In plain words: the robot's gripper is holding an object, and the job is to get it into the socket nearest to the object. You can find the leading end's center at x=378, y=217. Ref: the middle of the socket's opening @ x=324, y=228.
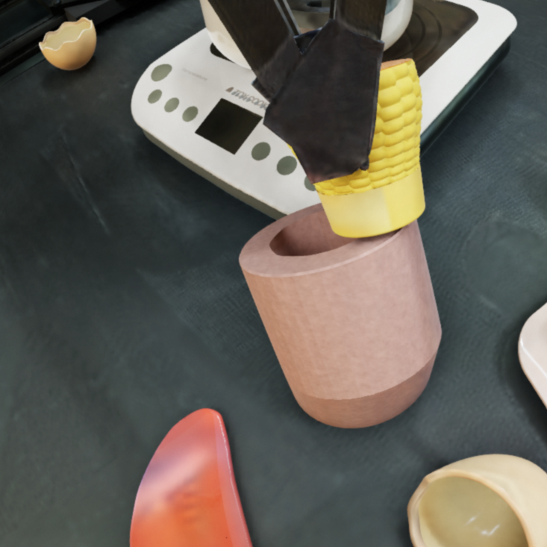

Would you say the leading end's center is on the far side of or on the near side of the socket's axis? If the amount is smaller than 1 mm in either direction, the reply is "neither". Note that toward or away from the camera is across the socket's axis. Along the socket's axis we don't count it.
near side

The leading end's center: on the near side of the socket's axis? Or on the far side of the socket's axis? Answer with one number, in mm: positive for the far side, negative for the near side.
-7

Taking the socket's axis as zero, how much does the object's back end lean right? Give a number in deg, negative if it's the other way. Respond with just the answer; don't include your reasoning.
1

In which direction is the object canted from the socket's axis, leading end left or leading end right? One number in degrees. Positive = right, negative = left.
-1

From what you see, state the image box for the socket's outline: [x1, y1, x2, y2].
[269, 205, 379, 256]

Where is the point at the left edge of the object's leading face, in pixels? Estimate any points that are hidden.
x=332, y=230

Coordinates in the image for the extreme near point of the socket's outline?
x=327, y=251

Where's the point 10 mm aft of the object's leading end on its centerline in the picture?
x=369, y=183

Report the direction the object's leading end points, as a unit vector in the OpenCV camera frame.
[0.28, 0.92, 0.27]

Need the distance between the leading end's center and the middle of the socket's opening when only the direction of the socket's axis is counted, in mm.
1 mm

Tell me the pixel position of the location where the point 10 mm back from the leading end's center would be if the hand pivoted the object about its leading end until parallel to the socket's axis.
x=369, y=183

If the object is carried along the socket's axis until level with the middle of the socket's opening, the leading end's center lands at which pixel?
x=379, y=221

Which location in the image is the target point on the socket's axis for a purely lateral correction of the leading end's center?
x=323, y=225
